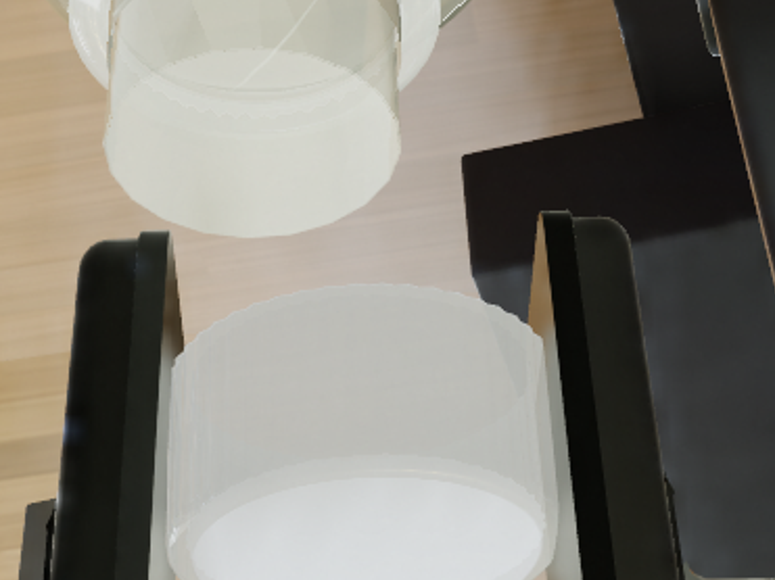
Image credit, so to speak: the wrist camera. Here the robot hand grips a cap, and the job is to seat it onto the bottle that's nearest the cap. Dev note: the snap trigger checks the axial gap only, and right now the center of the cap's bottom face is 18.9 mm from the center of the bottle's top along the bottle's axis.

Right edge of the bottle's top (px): (402, 145)
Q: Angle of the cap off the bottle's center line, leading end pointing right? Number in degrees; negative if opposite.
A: 0
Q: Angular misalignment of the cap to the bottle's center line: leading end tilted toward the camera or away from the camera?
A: Toward
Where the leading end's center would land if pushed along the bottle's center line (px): (355, 184)
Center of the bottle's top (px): (253, 148)
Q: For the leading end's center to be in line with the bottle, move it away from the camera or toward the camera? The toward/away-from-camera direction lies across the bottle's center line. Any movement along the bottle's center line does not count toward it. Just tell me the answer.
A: Toward
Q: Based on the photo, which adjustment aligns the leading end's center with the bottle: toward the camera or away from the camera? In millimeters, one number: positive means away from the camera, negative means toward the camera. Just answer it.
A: -4.9
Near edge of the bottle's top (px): (250, 47)
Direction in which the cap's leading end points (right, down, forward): [-0.07, -0.73, 0.68]
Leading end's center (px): (361, 382)
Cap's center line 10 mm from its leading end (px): (365, 508)
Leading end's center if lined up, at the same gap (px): (249, 348)
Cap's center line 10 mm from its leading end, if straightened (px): (365, 503)
